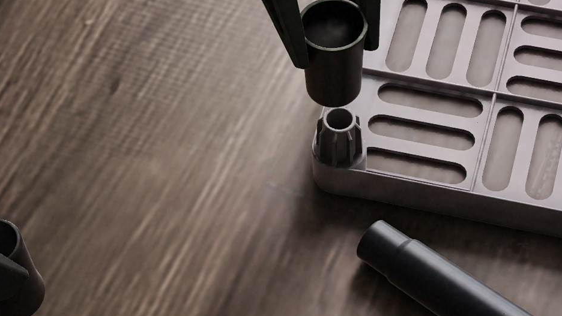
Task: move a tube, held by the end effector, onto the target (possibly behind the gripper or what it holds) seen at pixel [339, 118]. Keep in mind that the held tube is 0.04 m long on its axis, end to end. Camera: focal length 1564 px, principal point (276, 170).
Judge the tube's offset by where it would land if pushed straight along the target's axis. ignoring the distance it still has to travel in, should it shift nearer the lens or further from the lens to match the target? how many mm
further from the lens, 7.8 mm
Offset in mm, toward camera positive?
7.8 mm
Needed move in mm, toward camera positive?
-7.8 mm
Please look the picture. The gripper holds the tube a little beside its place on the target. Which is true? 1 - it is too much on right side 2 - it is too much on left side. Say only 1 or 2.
2
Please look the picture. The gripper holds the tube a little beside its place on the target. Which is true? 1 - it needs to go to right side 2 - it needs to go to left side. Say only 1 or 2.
1
